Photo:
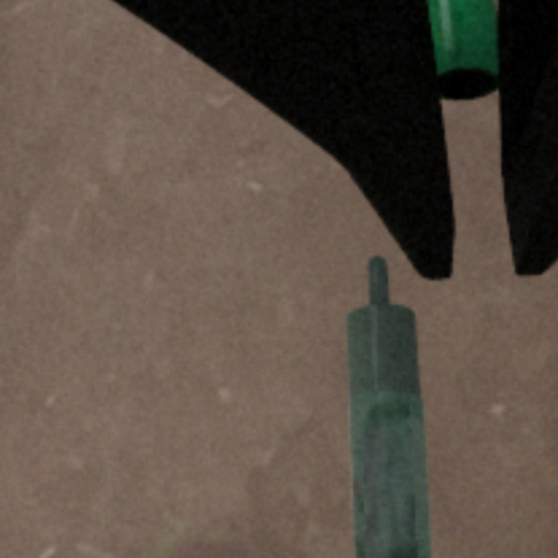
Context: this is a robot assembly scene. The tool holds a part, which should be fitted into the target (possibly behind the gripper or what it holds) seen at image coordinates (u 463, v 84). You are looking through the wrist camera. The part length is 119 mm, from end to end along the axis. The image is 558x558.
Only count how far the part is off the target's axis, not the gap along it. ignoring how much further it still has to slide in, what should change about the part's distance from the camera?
make it farther
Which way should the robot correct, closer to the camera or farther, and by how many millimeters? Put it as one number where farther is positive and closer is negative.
+2.6 mm
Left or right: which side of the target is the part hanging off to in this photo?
left
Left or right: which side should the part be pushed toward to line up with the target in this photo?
right
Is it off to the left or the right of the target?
left
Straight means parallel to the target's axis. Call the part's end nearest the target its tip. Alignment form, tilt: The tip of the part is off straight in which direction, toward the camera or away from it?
The tip is off straight by 11° away from the camera.
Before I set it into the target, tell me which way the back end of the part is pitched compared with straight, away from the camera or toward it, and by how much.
Toward the camera by 11°
